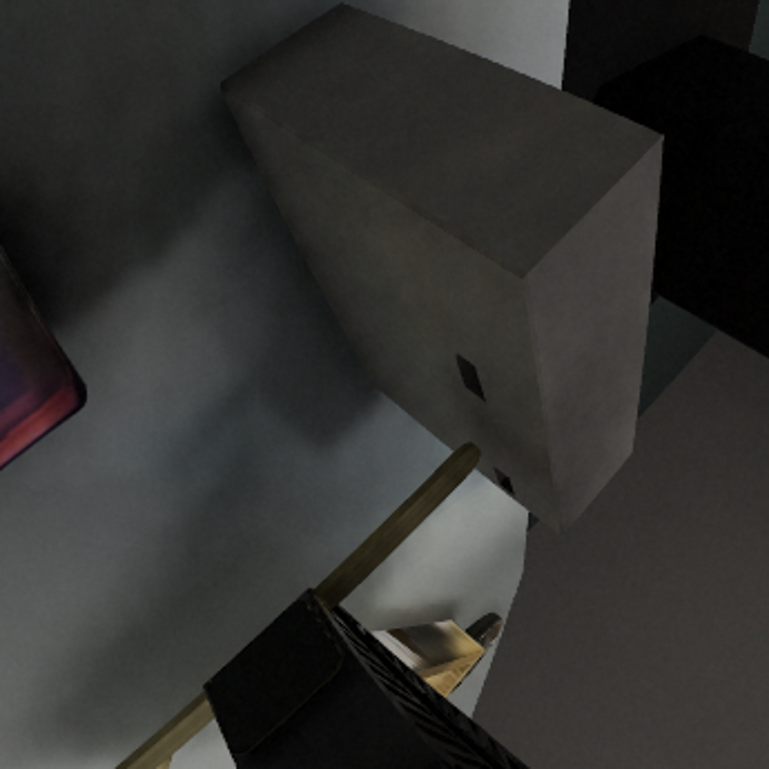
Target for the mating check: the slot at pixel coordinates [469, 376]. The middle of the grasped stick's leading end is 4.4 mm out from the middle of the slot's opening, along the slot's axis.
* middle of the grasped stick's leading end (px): (477, 447)
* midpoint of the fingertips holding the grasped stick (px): (275, 646)
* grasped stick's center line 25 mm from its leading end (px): (384, 540)
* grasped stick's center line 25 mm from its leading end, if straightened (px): (385, 541)
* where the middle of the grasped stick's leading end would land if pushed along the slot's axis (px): (492, 431)
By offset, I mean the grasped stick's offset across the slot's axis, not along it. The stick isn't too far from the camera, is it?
Yes, it is.
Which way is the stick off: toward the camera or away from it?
Away from the camera, 17.6 mm.
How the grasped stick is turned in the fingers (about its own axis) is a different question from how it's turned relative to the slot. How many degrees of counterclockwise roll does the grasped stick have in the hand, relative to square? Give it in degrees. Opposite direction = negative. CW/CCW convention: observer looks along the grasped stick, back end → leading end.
1
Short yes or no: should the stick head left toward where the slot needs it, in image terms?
Yes
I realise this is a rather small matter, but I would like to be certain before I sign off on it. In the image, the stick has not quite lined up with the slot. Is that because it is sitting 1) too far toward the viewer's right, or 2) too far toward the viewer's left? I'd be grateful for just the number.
1
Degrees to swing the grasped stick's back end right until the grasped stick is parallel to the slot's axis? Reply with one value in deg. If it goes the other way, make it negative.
0
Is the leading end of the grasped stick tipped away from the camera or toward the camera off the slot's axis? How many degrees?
0°
